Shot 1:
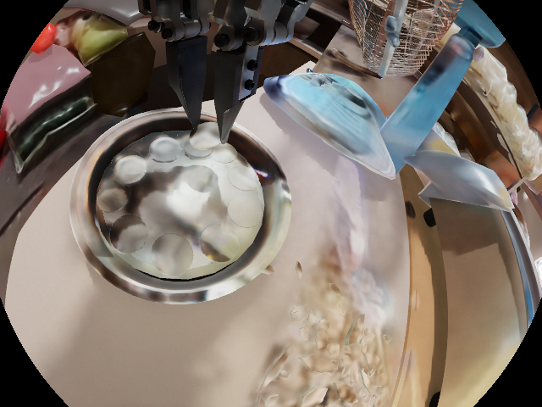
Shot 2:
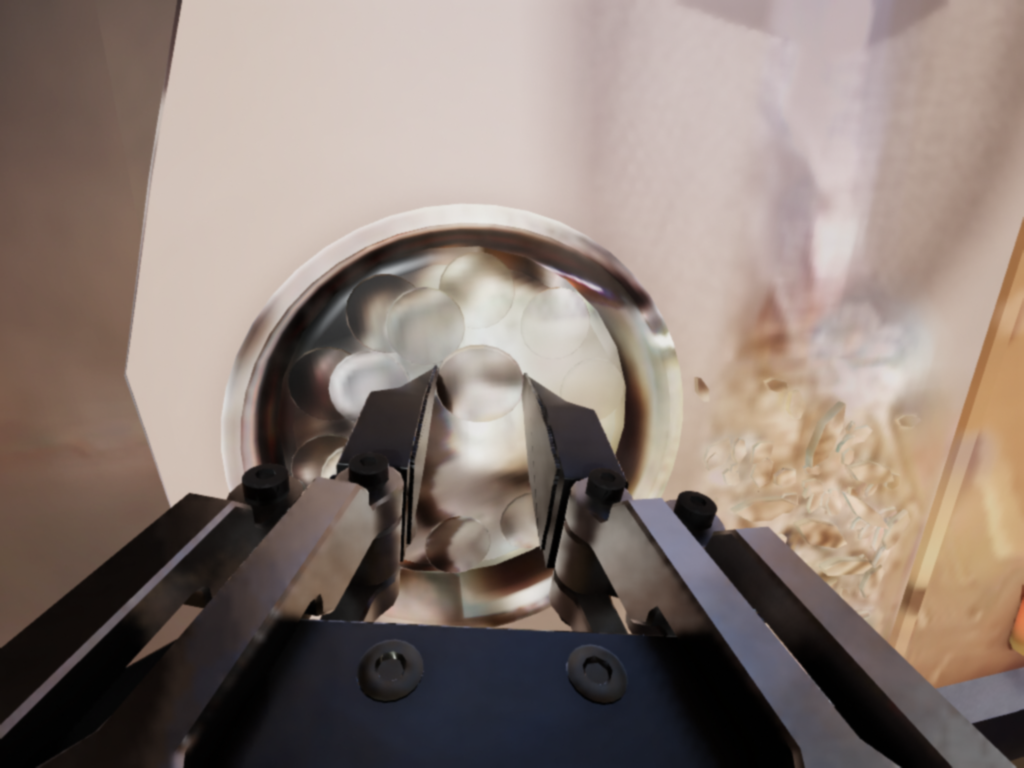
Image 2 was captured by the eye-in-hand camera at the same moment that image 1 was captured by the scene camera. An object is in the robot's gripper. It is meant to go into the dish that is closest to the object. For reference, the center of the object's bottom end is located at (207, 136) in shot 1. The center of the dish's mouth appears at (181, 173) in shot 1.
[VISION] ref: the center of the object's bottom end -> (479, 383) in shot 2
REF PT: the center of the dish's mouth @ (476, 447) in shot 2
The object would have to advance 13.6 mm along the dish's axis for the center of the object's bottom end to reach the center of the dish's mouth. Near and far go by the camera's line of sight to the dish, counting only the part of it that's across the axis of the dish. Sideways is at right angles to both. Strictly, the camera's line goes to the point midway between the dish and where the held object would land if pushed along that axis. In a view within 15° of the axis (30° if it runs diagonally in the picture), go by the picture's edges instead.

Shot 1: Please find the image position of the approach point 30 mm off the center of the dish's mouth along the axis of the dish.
(184, 135)
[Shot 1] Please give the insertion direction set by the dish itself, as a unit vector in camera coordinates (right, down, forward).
[-0.39, 0.52, 0.76]
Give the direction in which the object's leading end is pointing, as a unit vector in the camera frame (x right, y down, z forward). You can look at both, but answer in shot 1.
[-0.14, 0.43, 0.89]
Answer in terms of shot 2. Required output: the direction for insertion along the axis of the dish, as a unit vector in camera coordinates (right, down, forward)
[-0.23, -0.30, 0.93]
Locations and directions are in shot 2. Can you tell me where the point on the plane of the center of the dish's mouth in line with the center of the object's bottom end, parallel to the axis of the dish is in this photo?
(472, 370)
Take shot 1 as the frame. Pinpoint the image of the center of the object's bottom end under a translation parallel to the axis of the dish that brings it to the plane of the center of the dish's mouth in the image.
(204, 151)
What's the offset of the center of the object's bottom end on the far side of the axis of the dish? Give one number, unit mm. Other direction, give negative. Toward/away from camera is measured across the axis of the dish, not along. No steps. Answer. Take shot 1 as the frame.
22.4
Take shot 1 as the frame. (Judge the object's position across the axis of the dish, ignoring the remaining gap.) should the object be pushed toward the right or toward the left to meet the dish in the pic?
toward the left
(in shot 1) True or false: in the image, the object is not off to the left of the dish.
True
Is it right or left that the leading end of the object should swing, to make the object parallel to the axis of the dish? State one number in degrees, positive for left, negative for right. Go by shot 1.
16
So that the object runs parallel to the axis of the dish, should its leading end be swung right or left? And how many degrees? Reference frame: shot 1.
16 degrees left
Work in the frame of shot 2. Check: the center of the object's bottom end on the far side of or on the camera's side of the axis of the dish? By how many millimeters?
24.5 mm to the camera's side
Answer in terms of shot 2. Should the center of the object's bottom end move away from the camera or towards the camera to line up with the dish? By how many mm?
24.5 mm away
